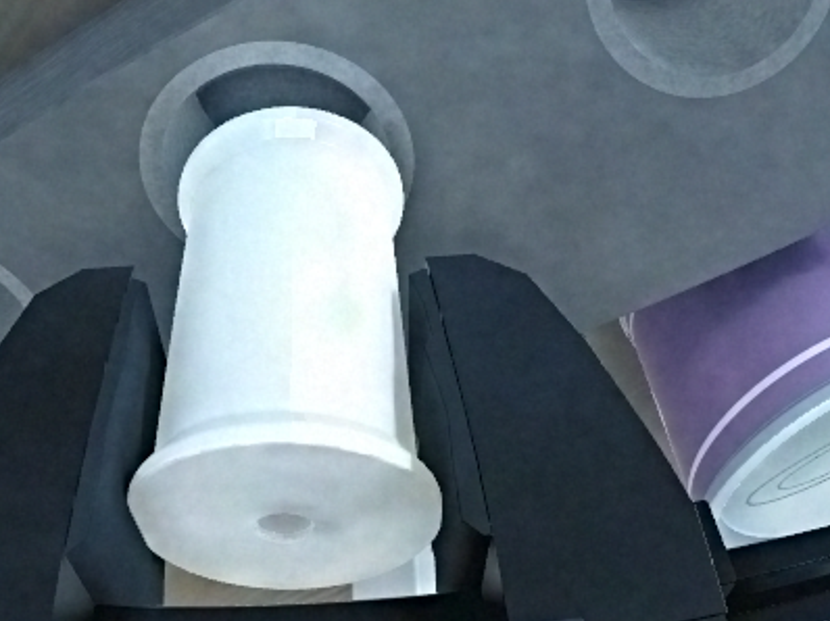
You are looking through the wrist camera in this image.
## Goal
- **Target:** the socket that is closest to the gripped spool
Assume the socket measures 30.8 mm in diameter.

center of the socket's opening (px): (275, 168)
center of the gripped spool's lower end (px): (290, 199)
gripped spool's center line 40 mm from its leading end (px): (285, 458)
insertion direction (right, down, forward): [0.01, -0.59, 0.81]
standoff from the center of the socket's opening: 3.0 mm
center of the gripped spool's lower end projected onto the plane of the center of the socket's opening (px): (291, 187)
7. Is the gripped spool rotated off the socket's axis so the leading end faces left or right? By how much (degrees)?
left, 2°
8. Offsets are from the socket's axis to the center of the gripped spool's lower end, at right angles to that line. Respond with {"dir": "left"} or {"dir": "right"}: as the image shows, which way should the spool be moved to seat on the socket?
{"dir": "left"}
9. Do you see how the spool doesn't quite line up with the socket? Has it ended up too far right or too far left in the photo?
It's ended up too far right.
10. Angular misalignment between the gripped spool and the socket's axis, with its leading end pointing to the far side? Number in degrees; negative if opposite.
-5
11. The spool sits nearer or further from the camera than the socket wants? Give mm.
Further, 2.8 mm.
